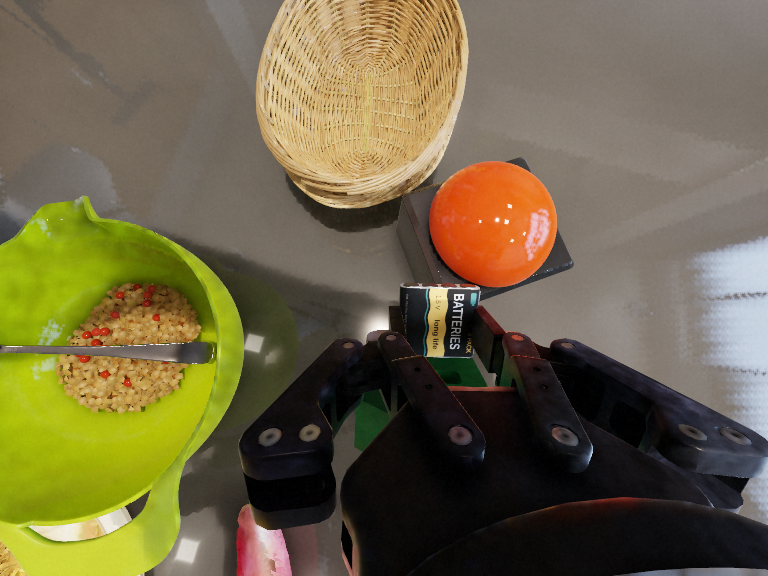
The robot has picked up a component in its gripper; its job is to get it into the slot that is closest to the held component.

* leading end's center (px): [434, 354]
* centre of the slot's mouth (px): [422, 375]
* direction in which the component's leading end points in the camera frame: [-0.02, 0.97, 0.23]
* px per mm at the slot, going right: 1.7
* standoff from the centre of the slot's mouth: 14 mm
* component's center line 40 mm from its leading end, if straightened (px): [443, 292]
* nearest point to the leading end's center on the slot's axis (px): [425, 355]
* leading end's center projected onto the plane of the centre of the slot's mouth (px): [431, 373]
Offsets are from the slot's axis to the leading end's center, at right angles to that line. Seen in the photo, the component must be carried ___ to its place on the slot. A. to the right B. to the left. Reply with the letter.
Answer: B
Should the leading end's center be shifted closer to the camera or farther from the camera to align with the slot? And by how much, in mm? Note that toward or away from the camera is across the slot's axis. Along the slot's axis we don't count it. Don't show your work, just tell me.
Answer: closer, 3 mm
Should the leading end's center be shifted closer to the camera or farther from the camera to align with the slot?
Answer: closer
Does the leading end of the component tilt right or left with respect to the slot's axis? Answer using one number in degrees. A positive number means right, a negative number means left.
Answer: 4
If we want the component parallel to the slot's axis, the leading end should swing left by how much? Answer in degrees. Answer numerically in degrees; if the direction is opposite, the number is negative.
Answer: 4
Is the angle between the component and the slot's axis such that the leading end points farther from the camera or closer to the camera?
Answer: closer
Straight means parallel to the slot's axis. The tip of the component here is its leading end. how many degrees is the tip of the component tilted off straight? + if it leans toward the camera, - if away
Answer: +5°
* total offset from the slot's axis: 7 mm
